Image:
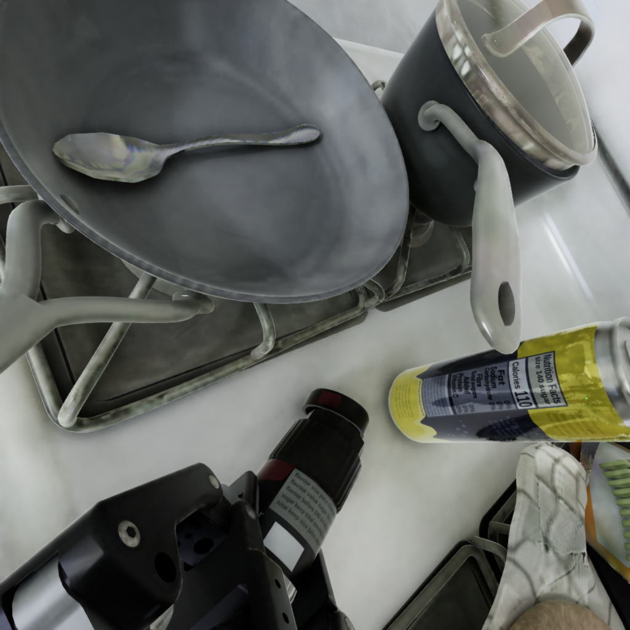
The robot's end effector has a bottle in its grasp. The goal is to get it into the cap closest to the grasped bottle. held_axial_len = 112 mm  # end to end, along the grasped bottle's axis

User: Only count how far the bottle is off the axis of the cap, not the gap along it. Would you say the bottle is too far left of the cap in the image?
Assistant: No
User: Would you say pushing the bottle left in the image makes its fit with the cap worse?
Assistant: No
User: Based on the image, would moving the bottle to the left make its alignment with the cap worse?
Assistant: No
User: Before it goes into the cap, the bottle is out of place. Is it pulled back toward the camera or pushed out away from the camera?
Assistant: Pulled back
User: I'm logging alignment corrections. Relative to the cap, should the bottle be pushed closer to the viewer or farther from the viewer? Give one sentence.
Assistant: It should be pushed farther from the viewer.
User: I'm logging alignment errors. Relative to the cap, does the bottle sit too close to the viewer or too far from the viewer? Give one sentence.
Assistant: It sits too close to the viewer.
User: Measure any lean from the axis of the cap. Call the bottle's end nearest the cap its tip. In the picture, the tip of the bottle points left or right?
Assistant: right
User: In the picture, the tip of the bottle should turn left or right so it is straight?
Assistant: left
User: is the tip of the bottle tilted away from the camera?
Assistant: yes
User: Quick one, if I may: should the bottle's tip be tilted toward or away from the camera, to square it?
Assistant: Toward
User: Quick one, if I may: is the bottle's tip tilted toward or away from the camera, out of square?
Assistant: Away
